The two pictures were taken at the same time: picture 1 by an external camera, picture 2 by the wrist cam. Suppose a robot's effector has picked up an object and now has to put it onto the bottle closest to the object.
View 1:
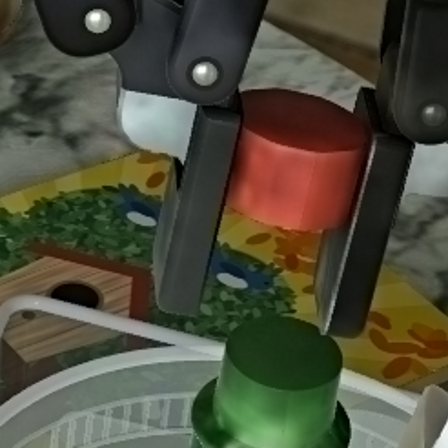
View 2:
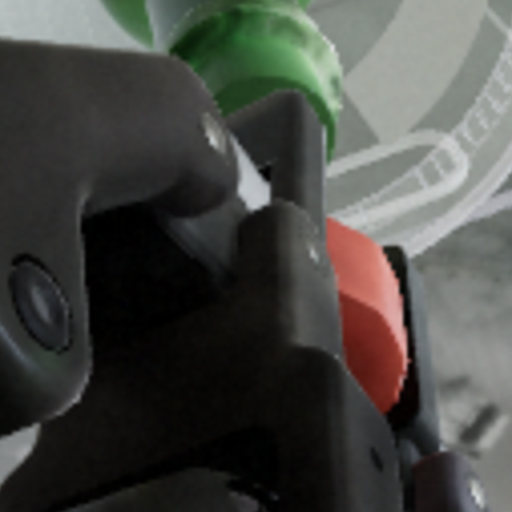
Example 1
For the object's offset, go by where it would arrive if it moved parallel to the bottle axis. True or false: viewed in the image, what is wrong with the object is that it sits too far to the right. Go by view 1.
False

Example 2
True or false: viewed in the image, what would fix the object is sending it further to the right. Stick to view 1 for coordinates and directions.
True

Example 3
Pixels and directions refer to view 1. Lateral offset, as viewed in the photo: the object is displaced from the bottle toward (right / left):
Left

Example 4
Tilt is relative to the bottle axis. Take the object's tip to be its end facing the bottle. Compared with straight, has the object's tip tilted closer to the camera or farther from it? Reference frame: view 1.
Closer to the camera.

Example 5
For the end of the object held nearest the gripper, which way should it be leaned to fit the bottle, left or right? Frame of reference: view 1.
left

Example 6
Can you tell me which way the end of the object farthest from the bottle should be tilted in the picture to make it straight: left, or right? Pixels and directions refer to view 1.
Left

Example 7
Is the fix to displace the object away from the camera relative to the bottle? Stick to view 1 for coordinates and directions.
No

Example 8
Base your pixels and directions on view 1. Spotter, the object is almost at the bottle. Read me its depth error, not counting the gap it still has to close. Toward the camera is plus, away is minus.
-2 mm

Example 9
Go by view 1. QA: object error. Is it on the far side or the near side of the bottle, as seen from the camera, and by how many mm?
Far side, 2 mm
